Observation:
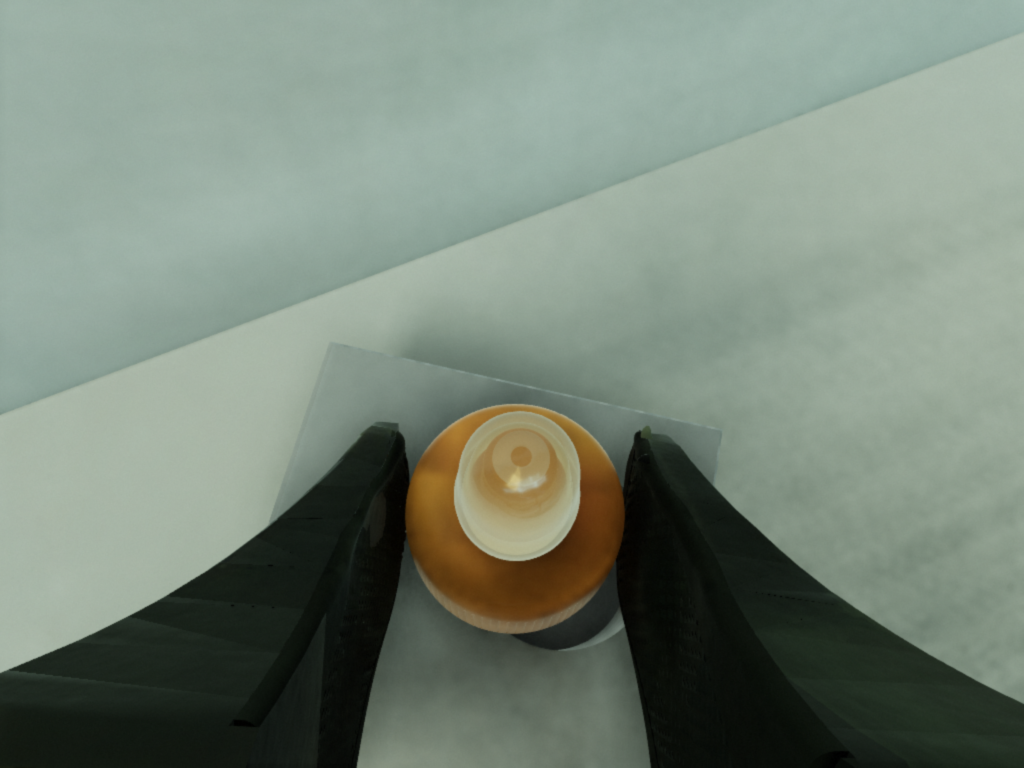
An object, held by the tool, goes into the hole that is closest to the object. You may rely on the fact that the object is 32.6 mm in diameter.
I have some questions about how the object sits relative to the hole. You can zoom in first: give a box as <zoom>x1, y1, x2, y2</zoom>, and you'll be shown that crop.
<zoom>200, 120, 740, 660</zoom>
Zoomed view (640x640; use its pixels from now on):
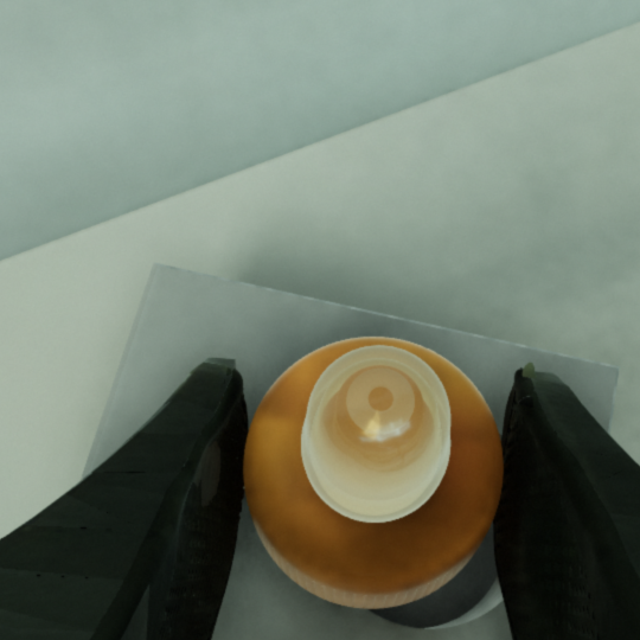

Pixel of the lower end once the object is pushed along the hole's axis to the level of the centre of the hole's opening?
[368, 498]

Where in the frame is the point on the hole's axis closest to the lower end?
[438, 496]

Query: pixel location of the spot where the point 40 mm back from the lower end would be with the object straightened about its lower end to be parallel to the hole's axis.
[380, 413]

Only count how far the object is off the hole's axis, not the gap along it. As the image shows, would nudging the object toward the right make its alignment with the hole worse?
No

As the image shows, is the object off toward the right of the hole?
No

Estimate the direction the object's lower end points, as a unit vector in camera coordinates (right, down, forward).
[-0.01, 0.35, 0.94]

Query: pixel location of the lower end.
[371, 480]

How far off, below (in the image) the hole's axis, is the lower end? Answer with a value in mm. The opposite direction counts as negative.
-2.0

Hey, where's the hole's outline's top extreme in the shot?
[425, 404]

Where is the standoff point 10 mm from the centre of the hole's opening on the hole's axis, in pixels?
[433, 503]

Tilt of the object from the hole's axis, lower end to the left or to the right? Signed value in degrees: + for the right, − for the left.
1

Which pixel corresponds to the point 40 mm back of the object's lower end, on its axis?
[374, 403]

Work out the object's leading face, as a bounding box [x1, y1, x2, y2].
[249, 364, 493, 608]

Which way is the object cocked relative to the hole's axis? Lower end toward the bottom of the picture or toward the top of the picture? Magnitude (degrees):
down, 1°

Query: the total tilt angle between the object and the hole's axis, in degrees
2°
